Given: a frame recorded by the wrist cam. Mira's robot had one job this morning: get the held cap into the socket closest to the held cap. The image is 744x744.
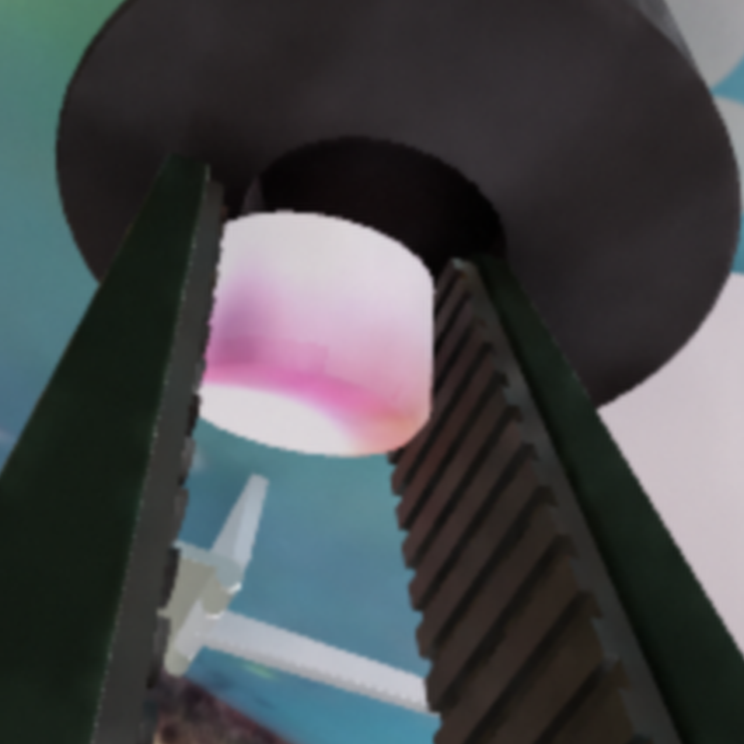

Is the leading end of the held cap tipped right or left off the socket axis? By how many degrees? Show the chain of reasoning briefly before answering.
Leading end at [317, 279]
10 mm back along its center line: [304, 360]
If it were straight, that would be at [300, 347]
The difference has a component of 5.9 px right
At about 9.34 px/mm, that's 5.9 / 9.34 = 0.6 mm
Its back end leans asin(0.6 / 10) = 3° that way, so its leading end points left
So: 3° left

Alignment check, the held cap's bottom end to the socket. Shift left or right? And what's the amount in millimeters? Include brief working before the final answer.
Leading end at [317, 279], socket at [371, 247]
Gap along the axis ≈ 6.5 mm
Pushed straight in, it lands at [326, 241]
Its miss has a component of 45.2 px left
Scale that way ≈ 8.13 px/mm
Offset = 45.2 / 8.13 = 5.6 mm
So: 5.6 mm right

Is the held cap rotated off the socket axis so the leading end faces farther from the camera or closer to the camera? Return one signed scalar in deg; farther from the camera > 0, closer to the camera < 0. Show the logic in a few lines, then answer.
If it were straight, the held cap would be seen about 47° from end-on
It's seen about 61° from end-on
Its back end leans 61 - 47 = 14° farther from the camera, so its leading end points closer to the camera
So: -14
